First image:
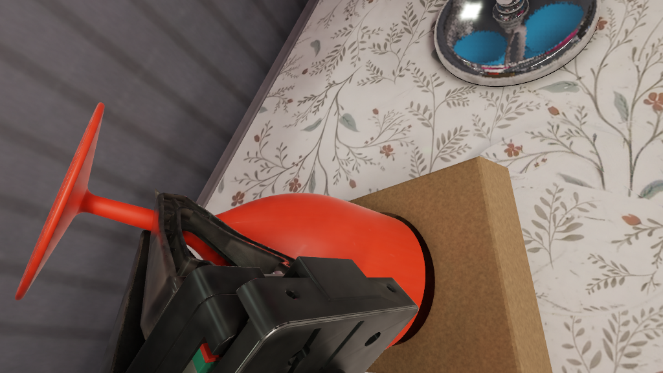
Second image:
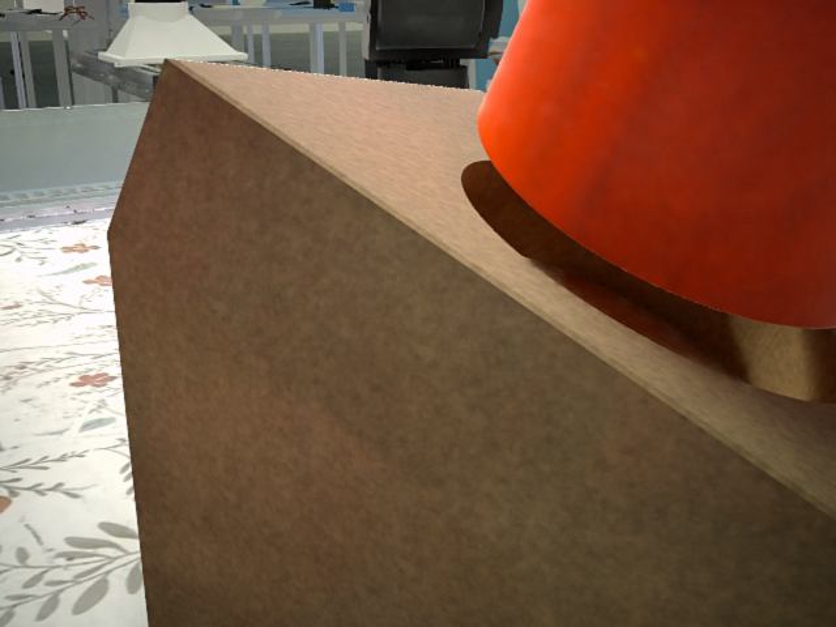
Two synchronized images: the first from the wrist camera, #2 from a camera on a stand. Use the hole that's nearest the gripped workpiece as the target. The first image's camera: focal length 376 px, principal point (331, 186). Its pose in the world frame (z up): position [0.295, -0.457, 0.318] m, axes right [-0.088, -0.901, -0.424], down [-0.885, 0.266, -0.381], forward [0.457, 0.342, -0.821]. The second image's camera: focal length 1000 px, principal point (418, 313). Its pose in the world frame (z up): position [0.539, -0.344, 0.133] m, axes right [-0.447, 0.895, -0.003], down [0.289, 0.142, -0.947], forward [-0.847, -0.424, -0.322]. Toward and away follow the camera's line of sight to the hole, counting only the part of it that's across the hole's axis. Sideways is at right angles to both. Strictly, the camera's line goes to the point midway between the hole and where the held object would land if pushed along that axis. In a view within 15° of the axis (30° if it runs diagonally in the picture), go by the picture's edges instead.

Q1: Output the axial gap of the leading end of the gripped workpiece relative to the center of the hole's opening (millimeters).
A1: 13.4 mm
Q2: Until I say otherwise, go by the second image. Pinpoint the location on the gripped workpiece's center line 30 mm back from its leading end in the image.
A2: (756, 47)
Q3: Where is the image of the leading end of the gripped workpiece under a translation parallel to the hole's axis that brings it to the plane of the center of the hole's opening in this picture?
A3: (643, 252)
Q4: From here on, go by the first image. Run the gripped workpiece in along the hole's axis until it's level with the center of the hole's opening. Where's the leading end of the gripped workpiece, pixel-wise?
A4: (385, 280)
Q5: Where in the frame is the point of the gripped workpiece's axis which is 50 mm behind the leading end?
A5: (307, 263)
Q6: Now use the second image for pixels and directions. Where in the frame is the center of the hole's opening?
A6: (661, 267)
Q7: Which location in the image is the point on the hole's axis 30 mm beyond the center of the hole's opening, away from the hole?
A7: (744, 127)
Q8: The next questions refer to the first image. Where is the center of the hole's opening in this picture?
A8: (379, 276)
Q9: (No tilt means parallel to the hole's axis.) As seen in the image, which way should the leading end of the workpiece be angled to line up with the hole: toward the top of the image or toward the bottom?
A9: top
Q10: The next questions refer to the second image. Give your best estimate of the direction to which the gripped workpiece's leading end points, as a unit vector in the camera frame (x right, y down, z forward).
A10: [-0.32, 0.78, 0.55]
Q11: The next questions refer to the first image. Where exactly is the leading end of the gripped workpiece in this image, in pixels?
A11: (371, 280)
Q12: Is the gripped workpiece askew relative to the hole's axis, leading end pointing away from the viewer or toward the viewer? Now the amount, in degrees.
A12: Toward, 2°
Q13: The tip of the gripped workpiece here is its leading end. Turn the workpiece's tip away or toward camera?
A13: away
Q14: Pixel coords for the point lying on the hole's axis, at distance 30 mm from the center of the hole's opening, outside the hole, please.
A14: (346, 276)
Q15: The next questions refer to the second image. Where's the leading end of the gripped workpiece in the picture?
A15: (678, 192)
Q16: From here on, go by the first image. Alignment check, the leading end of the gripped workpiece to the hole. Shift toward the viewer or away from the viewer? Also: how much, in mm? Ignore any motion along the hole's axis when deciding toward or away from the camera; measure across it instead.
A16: Away, 5.5 mm
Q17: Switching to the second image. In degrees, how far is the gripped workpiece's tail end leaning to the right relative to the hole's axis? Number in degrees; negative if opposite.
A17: -1
